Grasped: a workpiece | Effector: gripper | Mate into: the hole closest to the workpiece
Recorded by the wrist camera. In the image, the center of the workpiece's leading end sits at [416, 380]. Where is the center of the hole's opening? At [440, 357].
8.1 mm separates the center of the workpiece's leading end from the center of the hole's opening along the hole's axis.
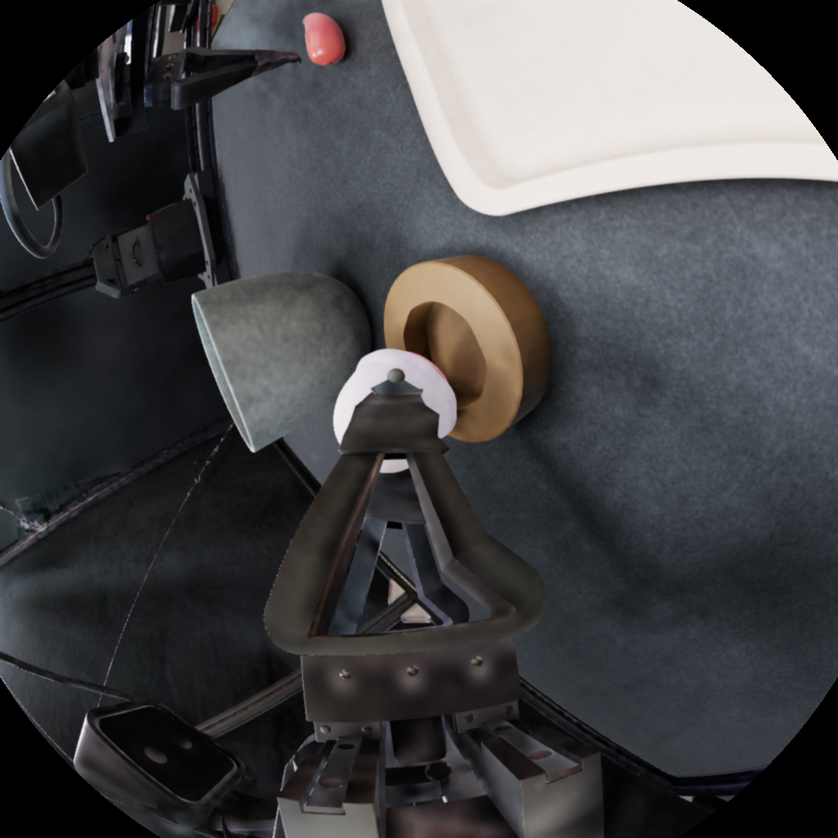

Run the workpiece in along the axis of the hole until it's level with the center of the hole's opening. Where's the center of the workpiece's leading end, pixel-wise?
[430, 373]
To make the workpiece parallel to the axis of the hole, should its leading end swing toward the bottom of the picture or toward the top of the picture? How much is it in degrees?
22° down
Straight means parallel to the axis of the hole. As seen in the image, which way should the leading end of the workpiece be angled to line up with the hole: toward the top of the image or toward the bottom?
bottom
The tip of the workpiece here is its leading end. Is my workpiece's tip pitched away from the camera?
Yes.
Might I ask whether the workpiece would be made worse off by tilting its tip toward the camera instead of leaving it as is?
No
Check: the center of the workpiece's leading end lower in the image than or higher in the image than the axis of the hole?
lower
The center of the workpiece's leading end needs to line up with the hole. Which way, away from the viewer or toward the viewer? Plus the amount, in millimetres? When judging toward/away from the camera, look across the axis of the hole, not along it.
11.5 mm toward
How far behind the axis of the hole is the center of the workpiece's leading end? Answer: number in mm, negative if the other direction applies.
11.5
